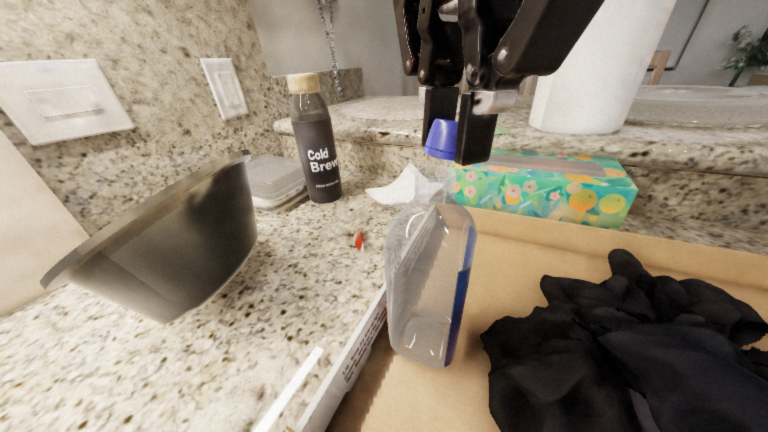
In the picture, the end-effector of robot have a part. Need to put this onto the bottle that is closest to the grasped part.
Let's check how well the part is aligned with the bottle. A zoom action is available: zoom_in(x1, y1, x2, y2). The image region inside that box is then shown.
zoom_in(390, 100, 510, 220)
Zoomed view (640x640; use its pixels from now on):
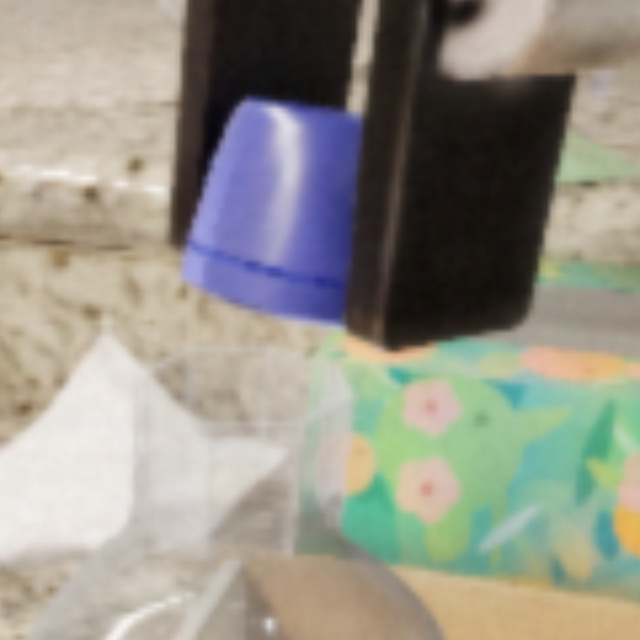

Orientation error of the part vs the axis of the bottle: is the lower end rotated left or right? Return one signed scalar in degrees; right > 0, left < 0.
-10

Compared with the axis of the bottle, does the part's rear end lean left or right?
right

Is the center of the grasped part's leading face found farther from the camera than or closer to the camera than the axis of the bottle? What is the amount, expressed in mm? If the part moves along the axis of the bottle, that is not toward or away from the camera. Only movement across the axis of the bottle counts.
13 mm farther

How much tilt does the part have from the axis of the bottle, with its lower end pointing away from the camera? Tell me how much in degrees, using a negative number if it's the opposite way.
-10

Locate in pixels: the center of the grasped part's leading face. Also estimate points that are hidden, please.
[307, 303]

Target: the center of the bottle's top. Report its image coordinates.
[240, 384]

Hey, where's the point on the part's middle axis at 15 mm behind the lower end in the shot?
[339, 175]

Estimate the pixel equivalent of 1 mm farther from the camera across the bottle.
3.4

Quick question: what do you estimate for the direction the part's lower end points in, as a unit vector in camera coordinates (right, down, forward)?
[-0.14, 0.90, 0.42]

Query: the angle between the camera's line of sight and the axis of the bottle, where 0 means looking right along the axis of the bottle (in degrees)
67

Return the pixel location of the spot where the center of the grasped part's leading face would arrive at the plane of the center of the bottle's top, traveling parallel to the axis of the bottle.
[304, 345]

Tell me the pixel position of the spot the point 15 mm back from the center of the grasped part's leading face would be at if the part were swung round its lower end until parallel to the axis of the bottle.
[317, 177]
